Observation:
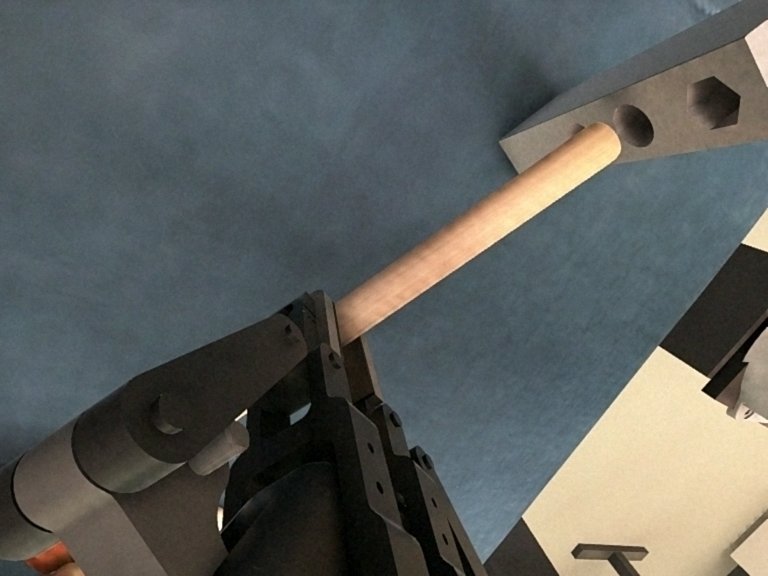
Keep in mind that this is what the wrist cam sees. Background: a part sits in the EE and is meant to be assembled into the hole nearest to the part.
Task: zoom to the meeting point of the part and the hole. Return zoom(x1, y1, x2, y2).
zoom(470, 0, 690, 220)
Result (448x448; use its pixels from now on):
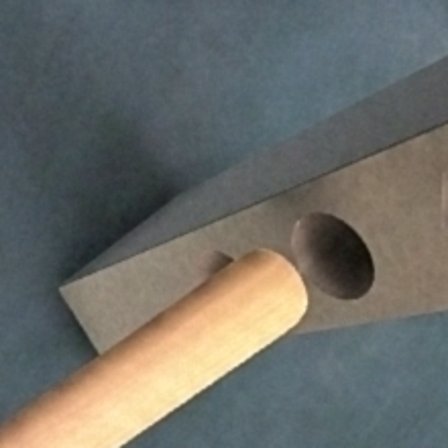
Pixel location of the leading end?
x=281, y=281
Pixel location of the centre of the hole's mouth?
x=331, y=257
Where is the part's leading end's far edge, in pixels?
x=263, y=294
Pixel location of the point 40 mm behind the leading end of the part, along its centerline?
x=81, y=421
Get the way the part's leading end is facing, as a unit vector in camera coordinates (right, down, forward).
[0.82, -0.57, -0.09]
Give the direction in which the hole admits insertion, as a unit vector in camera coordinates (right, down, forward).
[0.80, -0.60, -0.03]
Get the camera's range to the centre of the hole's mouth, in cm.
17.9 cm
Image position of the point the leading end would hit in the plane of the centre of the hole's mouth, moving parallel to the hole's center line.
x=333, y=241
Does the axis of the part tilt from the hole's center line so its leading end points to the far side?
No
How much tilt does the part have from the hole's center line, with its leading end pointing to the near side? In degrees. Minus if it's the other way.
3.0
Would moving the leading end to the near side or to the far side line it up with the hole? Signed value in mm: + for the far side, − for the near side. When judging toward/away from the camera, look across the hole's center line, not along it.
3.0
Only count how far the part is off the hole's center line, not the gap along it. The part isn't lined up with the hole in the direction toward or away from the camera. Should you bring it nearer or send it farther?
Farther
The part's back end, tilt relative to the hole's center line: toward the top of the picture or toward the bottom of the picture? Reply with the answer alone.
Up
